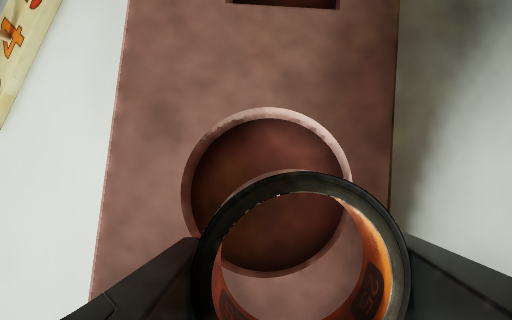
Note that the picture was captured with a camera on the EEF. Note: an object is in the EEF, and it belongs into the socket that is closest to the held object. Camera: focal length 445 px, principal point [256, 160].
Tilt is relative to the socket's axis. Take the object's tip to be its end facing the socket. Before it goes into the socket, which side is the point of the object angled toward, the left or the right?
It's angled toward the left.
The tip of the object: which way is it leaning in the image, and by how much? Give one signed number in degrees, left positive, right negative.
4°
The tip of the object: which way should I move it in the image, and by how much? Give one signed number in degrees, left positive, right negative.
-4°
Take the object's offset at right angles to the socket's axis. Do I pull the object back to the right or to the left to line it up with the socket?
left
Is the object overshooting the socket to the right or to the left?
right
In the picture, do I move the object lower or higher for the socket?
Move it higher in the picture.
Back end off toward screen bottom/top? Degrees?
Toward screen bottom, 7°
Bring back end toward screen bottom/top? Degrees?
Toward screen top, 7°
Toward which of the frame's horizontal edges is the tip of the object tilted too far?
Toward the top edge
